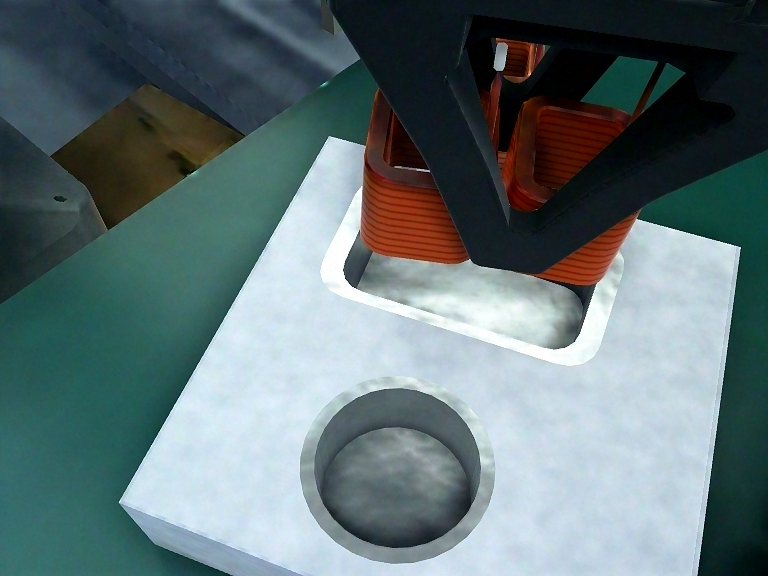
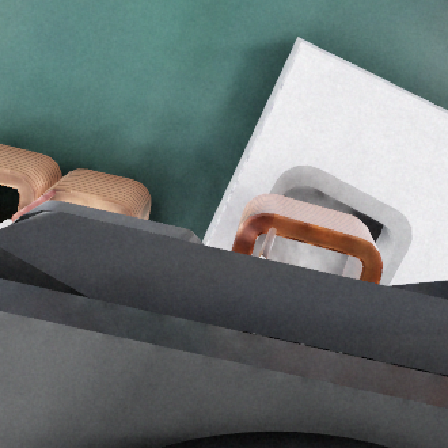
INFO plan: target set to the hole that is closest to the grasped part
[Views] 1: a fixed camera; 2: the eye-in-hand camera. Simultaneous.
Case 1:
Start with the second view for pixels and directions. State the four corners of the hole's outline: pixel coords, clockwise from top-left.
(287, 176), (406, 231), (307, 413), (194, 367)

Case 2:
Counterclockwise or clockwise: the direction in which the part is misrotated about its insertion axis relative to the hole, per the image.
counterclockwise

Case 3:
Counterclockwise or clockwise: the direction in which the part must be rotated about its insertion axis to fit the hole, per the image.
clockwise

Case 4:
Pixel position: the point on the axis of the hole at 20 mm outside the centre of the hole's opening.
(300, 336)

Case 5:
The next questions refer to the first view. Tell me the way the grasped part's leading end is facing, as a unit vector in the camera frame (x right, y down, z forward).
[-0.07, 0.58, 0.81]

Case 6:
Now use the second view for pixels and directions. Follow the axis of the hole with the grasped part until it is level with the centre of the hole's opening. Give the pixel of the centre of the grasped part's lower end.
(284, 291)

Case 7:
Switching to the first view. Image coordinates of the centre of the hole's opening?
(472, 263)

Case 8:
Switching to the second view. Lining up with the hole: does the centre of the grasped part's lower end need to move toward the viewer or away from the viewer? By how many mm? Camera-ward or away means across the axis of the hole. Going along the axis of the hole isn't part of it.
away, 2.6 mm

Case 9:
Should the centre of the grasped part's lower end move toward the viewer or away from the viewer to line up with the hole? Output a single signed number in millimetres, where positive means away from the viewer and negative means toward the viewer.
2.6

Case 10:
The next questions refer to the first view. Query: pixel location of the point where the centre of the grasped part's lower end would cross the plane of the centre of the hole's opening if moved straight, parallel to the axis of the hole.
(480, 250)

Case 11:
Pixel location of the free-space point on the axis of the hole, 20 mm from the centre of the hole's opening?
(482, 206)

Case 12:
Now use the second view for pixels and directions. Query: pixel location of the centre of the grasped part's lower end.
(284, 312)

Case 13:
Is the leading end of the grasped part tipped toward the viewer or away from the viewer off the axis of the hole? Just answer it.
away

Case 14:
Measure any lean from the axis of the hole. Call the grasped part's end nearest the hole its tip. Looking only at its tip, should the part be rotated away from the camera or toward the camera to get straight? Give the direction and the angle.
Toward the camera, 4°

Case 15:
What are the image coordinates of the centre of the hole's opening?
(297, 300)

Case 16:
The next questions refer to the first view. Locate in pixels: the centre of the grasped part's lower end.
(486, 216)

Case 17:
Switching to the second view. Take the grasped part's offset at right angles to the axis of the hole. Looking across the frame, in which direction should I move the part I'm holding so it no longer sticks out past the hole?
To the right.

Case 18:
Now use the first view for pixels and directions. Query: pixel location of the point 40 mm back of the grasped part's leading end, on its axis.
(528, 66)

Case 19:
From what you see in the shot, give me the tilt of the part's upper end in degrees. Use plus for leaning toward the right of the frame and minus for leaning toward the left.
4°

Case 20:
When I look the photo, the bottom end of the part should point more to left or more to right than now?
right
